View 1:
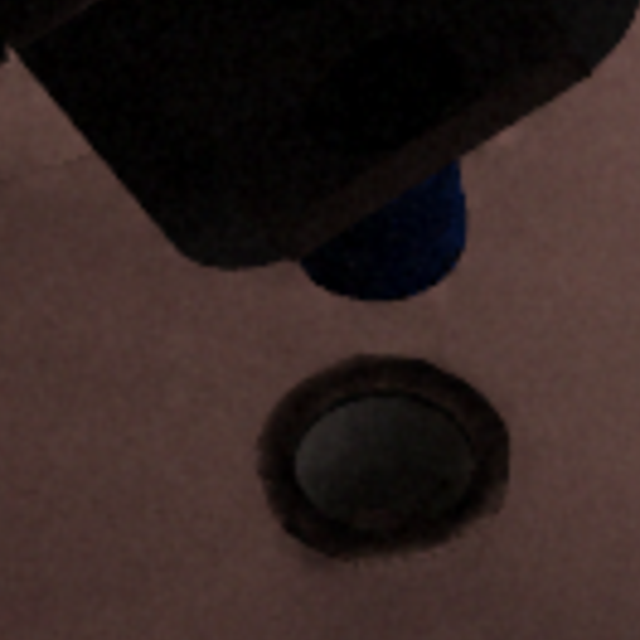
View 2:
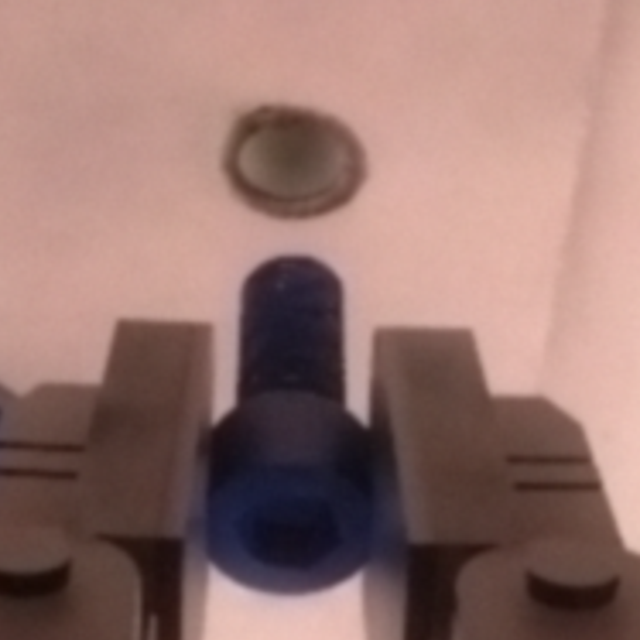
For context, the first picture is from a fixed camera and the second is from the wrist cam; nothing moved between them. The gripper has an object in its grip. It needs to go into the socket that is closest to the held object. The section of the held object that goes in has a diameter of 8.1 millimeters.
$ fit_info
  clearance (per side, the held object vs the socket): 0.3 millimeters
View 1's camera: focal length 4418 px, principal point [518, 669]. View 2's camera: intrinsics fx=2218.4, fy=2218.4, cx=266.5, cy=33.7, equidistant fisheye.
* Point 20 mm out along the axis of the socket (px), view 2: [286, 327]
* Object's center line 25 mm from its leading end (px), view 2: [289, 504]
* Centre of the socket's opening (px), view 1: [384, 458]
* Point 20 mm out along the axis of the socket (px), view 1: [383, 188]
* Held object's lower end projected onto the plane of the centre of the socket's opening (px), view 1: [383, 452]
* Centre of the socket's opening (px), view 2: [291, 163]
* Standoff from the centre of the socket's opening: 15.9 mm
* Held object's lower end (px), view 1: [382, 239]

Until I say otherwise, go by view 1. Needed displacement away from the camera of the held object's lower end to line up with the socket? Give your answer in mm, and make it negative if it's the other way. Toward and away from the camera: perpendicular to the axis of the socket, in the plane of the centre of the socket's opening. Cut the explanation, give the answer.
-0.4

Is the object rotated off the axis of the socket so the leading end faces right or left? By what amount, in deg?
Right, 6°

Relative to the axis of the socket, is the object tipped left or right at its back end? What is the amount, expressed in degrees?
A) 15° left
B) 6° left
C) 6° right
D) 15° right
B
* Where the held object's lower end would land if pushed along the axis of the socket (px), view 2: [295, 164]
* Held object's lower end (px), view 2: [292, 293]
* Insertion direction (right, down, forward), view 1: [-0.02, 0.58, 0.82]
